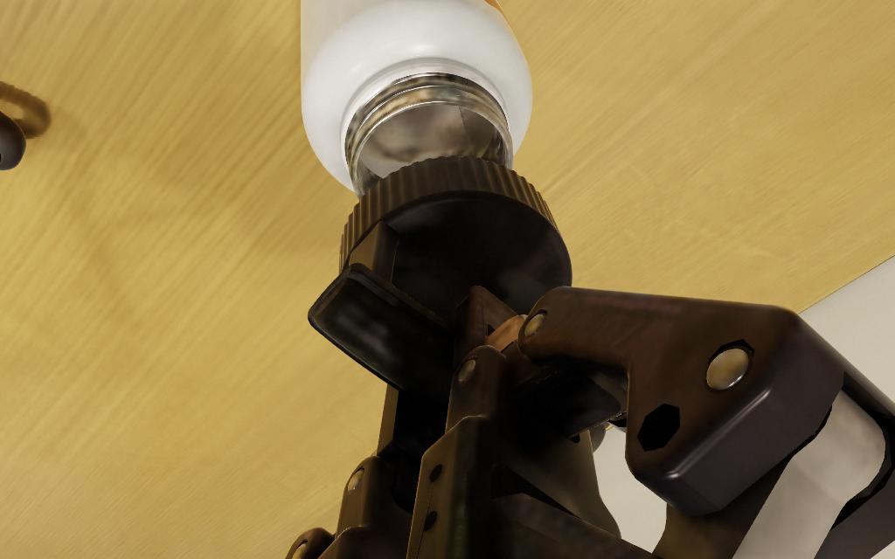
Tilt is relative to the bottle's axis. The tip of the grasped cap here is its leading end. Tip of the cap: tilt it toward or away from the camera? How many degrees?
Toward, 11°

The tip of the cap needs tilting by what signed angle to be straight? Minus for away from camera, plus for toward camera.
+11°
